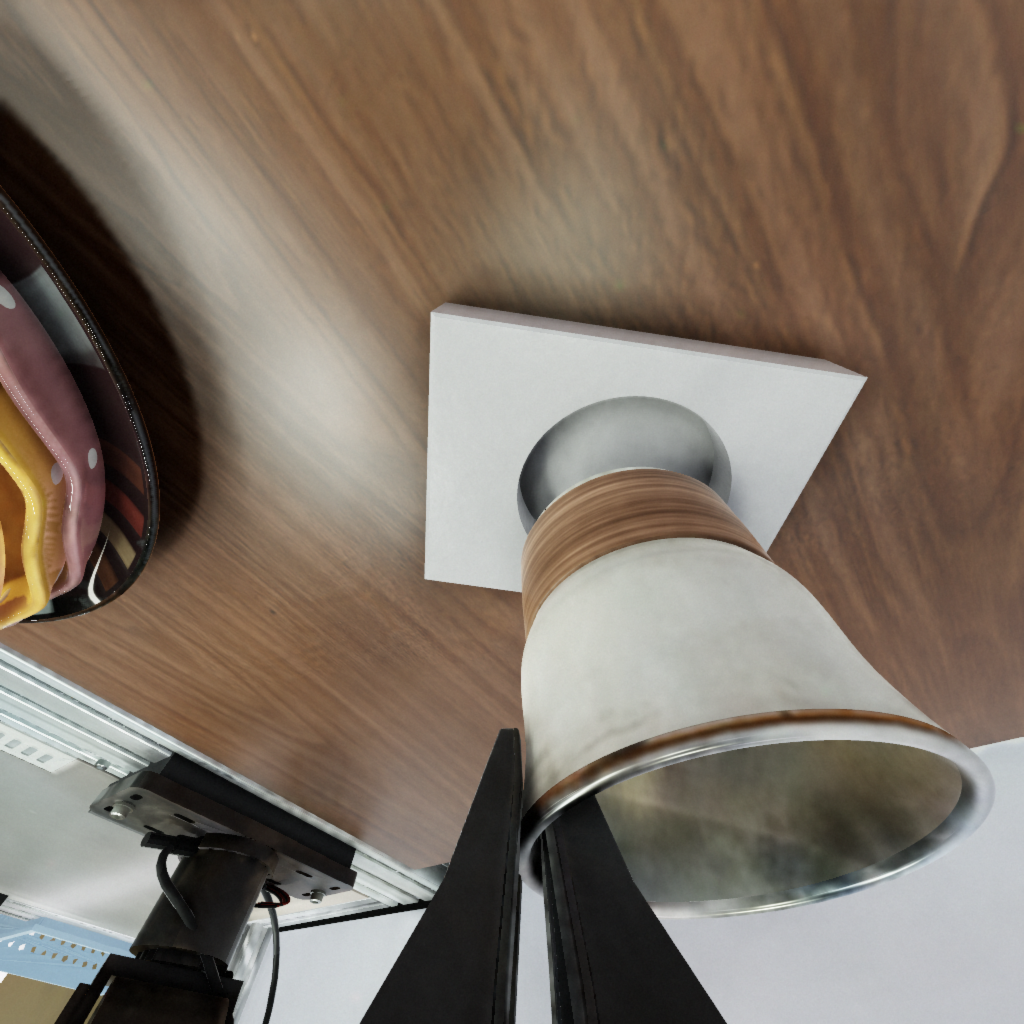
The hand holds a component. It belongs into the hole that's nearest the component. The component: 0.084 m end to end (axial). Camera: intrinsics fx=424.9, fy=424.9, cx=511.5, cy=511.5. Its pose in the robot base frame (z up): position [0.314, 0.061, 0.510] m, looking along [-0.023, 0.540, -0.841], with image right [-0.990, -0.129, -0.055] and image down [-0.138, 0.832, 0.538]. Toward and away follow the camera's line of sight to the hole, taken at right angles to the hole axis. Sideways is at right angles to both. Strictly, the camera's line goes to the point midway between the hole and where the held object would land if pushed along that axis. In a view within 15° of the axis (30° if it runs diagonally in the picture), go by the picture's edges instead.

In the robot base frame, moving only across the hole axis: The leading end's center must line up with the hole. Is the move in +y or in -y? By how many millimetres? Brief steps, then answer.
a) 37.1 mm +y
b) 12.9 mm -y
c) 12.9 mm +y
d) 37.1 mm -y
Move right ≈ 4.5 mm, along [-0.88, -0.47, 0.00]
Move away from the camera ≈ -12.2 mm, along [-0.47, 0.88, 0.00]
y: 4.5 × -0.47 + -12.2 × 0.88 = -12.9 mm
So: b
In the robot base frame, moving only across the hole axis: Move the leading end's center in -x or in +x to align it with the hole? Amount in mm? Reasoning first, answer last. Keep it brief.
Move right ≈ 4.5 mm, along [-0.88, -0.47, 0.00]
Move away from the camera ≈ -12.2 mm, along [-0.47, 0.88, 0.00]
x: 4.5 × -0.88 + -12.2 × -0.47 = 1.8 mm
So: +x, 1.8 mm
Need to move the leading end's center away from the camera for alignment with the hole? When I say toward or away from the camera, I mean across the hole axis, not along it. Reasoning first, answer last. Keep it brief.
Leading end at x=621, y=550, hole at x=621, y=499
Gap along the axis ≈ 11.7 mm
Pushed straight in, it lands at x=616, y=530
Its miss has a component of 28.6 px away from the camera
Scale that way ≈ 2.34 px/mm
Offset = 28.6 / 2.34 = 12.2 mm
So: no
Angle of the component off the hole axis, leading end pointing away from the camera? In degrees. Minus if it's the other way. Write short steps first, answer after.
If it were straight, the component would be seen about 39° from end-on
It's seen about 42° from end-on
Its rear end leans 42 - 39 = 3° away from the camera, so its leading end points towards the camera
So: -3
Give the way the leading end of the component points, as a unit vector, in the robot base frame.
[0.08, -0.01, -1.00]
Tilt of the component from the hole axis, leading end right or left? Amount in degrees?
left, 4°
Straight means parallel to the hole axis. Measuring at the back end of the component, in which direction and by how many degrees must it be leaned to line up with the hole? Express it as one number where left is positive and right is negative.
+4°
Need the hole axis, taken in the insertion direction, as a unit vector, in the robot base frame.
[0.00, 0.00, -1.00]
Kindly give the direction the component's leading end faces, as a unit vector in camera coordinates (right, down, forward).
[-0.03, -0.55, 0.83]
